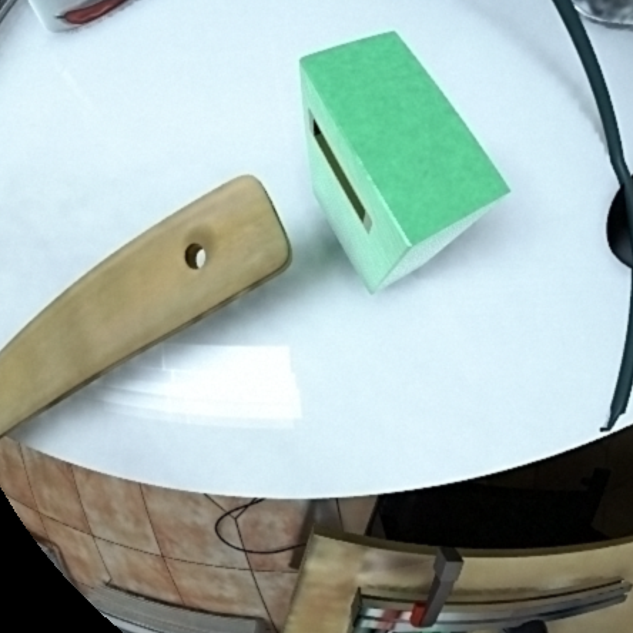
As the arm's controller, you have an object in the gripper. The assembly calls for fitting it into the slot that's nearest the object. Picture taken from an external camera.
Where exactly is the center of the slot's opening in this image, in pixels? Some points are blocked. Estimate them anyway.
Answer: (336,169)
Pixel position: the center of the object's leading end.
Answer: (277,214)
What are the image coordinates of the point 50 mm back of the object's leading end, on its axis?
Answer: (118,307)
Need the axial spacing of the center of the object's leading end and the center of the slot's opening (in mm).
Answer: 16.8 mm
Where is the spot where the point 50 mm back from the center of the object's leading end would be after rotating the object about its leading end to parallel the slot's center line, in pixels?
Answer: (116,310)
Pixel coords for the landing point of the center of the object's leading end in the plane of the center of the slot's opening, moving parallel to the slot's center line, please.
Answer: (338,183)
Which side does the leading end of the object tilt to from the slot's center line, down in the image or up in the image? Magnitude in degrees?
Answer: 0°
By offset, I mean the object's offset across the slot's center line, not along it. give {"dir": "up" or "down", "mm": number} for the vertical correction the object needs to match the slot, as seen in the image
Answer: {"dir": "up", "mm": 3.2}
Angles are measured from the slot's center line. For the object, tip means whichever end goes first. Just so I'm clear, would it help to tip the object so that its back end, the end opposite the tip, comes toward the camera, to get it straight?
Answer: Yes
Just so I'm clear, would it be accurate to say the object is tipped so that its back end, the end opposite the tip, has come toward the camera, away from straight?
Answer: No
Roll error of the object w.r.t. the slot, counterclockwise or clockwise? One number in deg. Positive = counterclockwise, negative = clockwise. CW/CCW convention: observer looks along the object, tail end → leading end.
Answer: -4
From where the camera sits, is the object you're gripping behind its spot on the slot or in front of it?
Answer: Behind
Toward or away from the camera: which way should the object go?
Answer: Toward the camera
